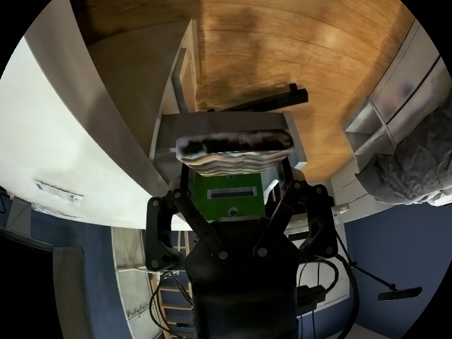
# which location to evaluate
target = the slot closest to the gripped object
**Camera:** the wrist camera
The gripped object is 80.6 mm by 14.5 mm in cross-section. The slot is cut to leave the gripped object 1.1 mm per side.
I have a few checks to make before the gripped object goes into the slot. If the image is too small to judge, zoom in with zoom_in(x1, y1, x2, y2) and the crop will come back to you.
zoom_in(120, 60, 310, 250)
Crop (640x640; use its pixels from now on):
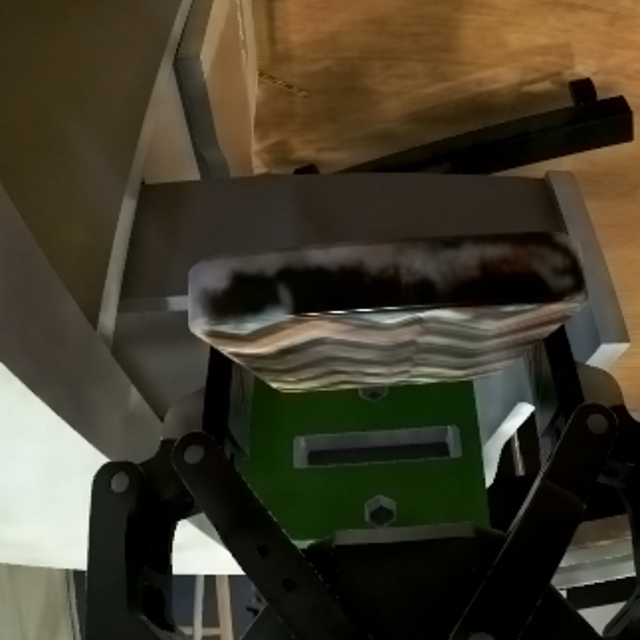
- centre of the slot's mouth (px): (376, 447)
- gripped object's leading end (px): (387, 366)
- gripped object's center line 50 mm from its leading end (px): (387, 337)
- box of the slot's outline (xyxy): [299, 426, 455, 466]
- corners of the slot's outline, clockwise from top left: (299, 437), (451, 426), (455, 456), (300, 466)
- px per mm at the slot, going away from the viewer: 1.8
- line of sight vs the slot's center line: 17 deg
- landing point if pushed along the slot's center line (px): (392, 447)
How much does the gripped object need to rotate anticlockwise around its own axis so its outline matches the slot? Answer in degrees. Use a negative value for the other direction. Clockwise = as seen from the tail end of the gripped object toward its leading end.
0
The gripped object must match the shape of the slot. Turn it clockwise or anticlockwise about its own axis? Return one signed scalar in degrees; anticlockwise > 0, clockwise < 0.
0
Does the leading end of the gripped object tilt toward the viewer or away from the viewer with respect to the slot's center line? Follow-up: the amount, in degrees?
away, 16 deg
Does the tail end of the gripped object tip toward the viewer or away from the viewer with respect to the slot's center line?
toward
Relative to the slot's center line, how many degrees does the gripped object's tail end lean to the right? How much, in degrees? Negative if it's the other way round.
0
